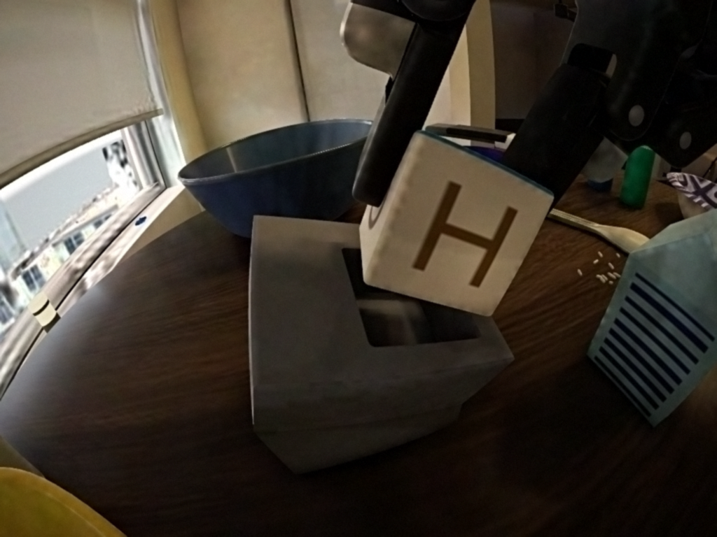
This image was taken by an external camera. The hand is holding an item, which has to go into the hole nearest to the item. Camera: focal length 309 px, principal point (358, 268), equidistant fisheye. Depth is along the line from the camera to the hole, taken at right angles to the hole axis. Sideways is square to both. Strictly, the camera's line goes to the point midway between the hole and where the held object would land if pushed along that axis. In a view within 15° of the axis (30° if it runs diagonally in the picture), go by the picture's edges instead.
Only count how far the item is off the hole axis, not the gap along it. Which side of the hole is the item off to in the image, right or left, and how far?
Left, 1.1 mm
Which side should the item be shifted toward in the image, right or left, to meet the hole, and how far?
Right, 1.1 mm
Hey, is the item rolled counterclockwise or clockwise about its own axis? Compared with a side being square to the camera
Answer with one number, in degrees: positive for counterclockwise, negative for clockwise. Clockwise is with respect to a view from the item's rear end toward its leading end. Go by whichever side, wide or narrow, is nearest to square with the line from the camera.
+21.9
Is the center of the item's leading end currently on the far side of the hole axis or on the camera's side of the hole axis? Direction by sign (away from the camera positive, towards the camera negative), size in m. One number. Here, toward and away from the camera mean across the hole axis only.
-0.0011
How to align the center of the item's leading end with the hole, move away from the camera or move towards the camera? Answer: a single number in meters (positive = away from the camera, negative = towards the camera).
+0.0011
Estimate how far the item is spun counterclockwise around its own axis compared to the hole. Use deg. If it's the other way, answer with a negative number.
-16.4
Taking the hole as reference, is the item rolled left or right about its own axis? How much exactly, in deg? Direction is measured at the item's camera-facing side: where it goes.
16.4 deg left
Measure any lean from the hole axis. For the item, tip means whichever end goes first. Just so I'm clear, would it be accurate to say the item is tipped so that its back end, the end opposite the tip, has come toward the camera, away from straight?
No
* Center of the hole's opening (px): (411, 291)
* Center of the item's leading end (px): (418, 269)
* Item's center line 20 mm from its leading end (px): (451, 194)
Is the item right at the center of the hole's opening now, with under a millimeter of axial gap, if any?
No
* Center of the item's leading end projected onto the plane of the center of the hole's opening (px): (406, 292)
